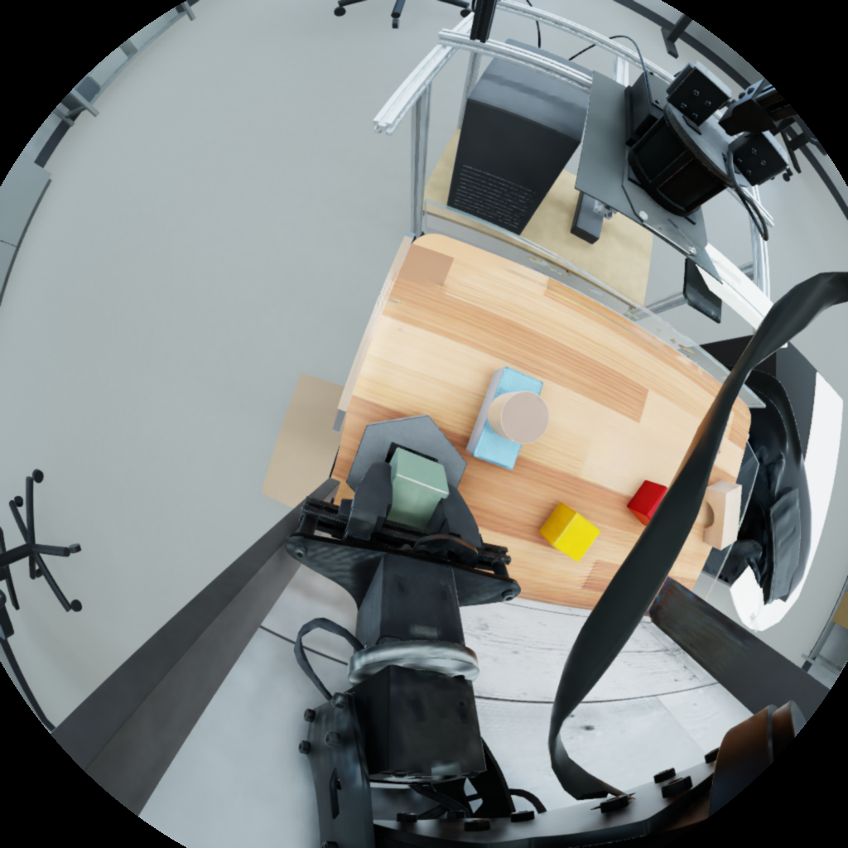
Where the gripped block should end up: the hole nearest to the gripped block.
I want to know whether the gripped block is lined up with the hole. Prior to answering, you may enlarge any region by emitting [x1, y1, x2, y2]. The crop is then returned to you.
[340, 410, 470, 540]
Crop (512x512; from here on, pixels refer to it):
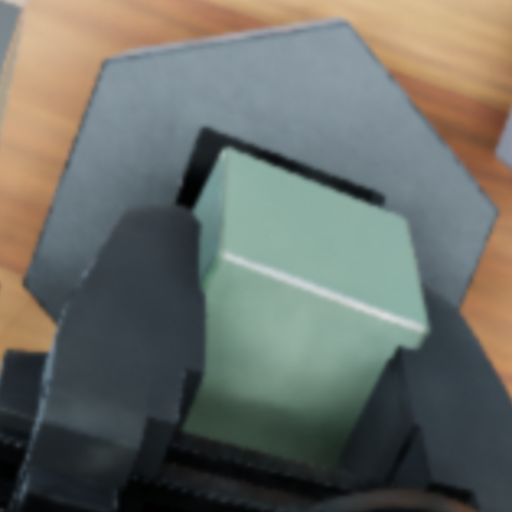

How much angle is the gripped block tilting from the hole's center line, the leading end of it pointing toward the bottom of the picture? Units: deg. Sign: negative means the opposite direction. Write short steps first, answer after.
Leading end at (274, 260)
20 mm back along its center line: (277, 340)
If it were straight, that would be at (274, 291)
The difference has a component of 51.3 px toward the bottom of the picture
At about 7.25 px/mm, that's 51.3 / 7.25 = 7.1 mm
Its back end leans asin(7.1 / 20) = 21° that way, so its leading end points toward the top of the picture
Answer: -21

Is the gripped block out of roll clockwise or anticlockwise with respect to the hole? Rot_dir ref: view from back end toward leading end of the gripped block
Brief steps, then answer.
Across its leading end, its midline runs from (183, 225) to (363, 293)
Matched to the hole, that would run from (180, 230) to (366, 288)
So it's rolled about 4° clockwise
Answer: Clockwise

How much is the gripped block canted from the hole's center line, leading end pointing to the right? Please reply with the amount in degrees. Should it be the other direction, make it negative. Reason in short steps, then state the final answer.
Leading end at (274, 260)
20 mm back along its center line: (277, 340)
If it were straight, that would be at (274, 291)
The difference has a component of 2.7 px to the right
At about 7.52 px/mm, that's 2.7 / 7.52 = 0.4 mm
Its back end leans asin(0.4 / 20) = 1° that way, so its leading end points to the left
Answer: -1

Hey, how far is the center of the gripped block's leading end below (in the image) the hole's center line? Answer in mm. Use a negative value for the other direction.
-0.4

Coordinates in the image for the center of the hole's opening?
(259, 250)

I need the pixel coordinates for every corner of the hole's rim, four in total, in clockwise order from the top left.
(201, 125), (386, 195), (316, 371), (134, 304)

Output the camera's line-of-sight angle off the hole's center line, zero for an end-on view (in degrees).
11°

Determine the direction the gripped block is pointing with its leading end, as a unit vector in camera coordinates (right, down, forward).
[-0.05, -0.40, 0.91]

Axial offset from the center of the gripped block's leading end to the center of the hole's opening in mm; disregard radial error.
Hard to tell from nearly end-on: roughly 6 to 28 mm. A side view would help.

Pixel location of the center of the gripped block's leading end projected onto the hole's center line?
(258, 263)

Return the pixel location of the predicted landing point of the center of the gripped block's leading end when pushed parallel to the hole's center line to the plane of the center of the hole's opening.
(275, 248)

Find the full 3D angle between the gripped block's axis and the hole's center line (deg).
21°
